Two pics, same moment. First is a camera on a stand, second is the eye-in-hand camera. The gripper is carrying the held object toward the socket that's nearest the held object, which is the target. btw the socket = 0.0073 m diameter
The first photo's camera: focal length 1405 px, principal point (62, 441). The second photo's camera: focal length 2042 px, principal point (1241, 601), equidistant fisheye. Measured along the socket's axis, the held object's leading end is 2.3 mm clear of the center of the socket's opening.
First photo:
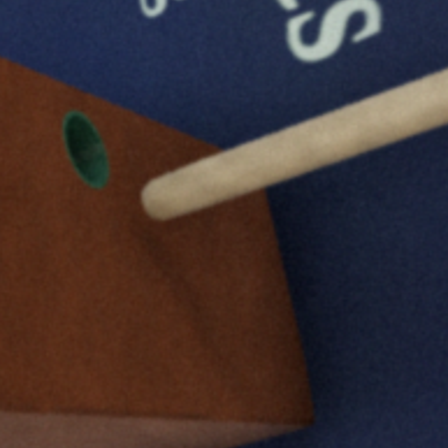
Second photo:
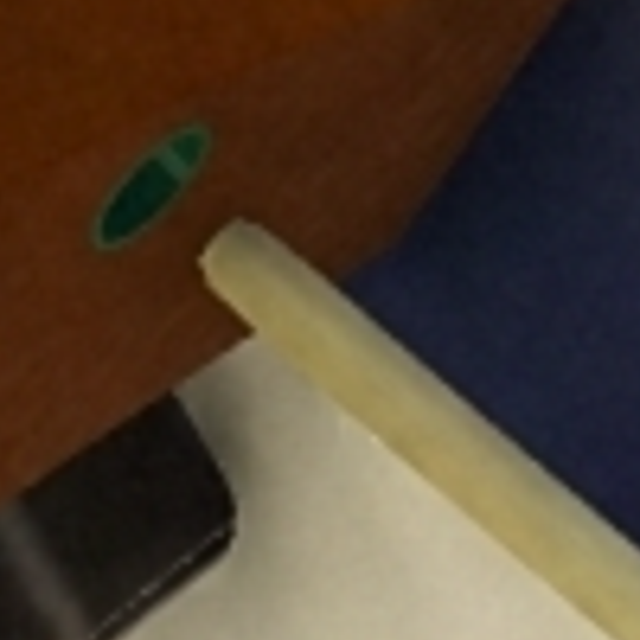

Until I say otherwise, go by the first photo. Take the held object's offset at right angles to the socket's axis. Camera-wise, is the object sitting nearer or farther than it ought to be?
farther

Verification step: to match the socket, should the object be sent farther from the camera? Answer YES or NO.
NO

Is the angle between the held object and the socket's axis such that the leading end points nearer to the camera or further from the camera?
nearer

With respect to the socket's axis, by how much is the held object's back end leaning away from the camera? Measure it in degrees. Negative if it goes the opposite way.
4

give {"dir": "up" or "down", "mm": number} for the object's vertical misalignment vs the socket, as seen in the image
{"dir": "down", "mm": 7}

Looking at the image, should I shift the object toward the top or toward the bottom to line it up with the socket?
Shift it toward the top of the image.

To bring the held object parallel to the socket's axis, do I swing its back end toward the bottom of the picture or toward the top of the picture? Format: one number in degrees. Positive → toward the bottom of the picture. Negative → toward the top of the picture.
-2

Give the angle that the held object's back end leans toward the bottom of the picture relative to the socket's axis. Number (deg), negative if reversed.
2
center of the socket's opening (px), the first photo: (86, 149)
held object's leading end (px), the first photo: (149, 203)
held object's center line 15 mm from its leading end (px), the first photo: (282, 155)
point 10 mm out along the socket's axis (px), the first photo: (170, 113)
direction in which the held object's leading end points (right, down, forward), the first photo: [-0.86, 0.24, 0.45]
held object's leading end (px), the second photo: (219, 242)
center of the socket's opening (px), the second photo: (151, 187)
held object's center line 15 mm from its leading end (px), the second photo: (415, 414)
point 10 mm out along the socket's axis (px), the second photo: (280, 316)
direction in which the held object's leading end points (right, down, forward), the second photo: [-0.73, -0.64, -0.26]
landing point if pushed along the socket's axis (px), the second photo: (193, 215)
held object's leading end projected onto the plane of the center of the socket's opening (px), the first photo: (130, 210)

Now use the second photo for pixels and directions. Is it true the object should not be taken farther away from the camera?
Yes
